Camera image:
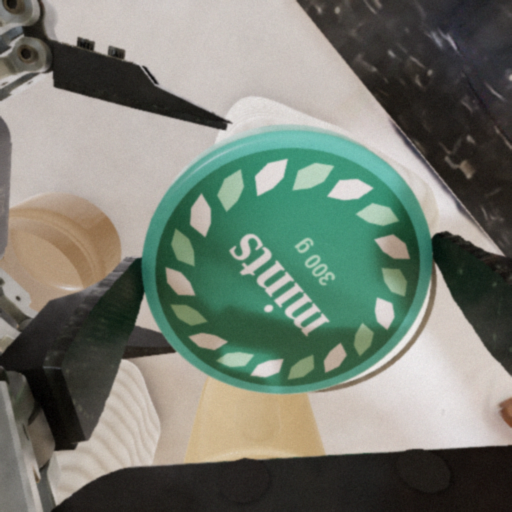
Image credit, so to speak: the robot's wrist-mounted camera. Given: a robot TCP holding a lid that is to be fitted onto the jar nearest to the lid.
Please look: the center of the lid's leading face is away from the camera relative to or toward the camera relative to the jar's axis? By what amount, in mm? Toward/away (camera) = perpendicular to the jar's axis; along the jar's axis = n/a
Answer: toward, 20.9 mm
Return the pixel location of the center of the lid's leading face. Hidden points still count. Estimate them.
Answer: x=284, y=264
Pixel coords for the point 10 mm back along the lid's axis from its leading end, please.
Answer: x=286, y=278
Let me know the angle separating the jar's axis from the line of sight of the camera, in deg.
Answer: 31 degrees
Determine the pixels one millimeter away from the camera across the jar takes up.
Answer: 2.4
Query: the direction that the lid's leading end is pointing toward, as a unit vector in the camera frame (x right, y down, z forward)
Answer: [-0.01, -0.40, 0.92]
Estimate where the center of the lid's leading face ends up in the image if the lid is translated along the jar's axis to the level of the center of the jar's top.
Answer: x=282, y=255
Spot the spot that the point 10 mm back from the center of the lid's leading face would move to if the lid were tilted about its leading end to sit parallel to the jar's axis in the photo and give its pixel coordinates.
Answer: x=287, y=278
